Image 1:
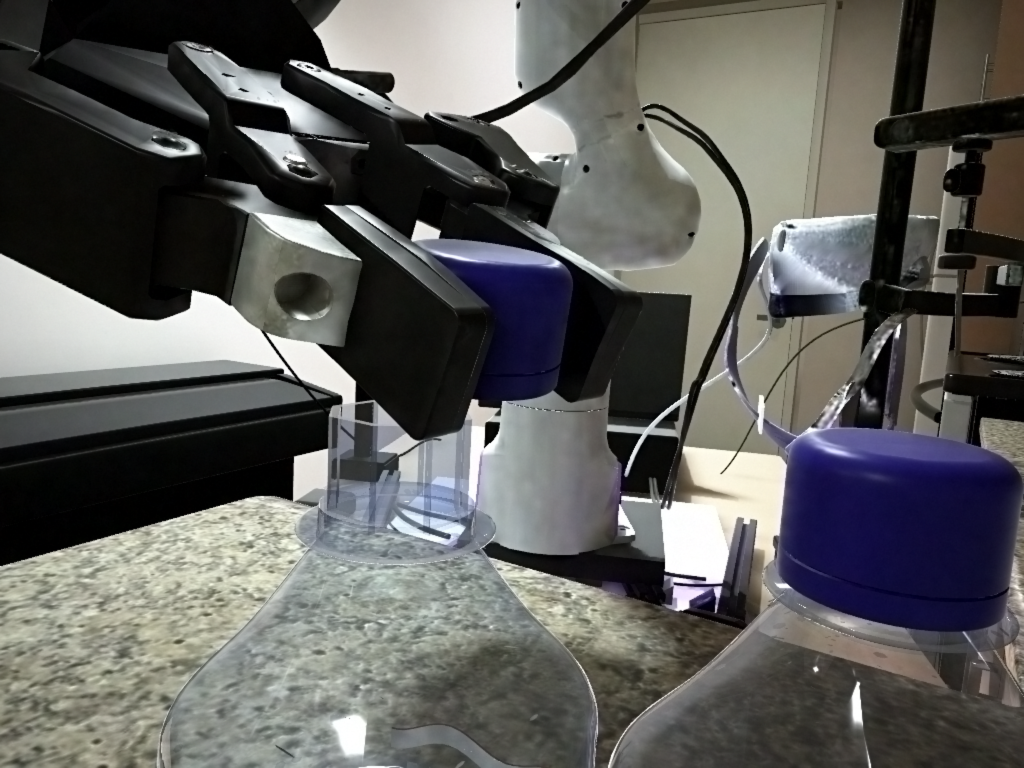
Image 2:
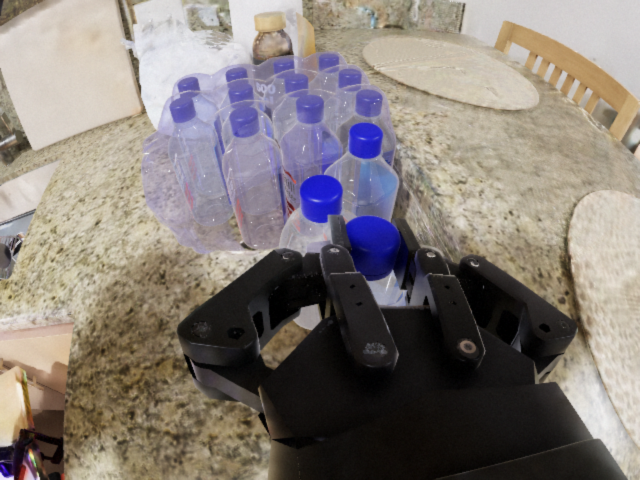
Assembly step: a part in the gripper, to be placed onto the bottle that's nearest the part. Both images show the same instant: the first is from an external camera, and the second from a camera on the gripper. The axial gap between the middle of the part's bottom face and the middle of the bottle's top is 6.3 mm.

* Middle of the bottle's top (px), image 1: (401, 412)
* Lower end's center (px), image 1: (471, 372)
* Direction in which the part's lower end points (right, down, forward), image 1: [-0.14, 0.95, 0.29]
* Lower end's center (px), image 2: (366, 260)
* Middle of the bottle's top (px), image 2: (388, 271)
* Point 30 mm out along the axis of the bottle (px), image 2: (398, 236)
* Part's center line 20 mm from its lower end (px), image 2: (372, 231)
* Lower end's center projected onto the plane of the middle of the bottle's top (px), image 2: (365, 267)
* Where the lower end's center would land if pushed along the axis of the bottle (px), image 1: (469, 408)
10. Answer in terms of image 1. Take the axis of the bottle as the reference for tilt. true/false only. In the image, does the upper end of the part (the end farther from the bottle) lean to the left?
false
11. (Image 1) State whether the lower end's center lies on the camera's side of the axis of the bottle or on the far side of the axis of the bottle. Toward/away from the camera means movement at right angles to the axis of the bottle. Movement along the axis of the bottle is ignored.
Far side
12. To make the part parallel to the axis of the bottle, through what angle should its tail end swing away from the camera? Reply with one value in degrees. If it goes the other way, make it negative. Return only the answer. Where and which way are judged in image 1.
9
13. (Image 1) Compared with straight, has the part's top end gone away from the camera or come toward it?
Toward
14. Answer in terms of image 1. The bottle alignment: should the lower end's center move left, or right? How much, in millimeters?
Left, 11 mm
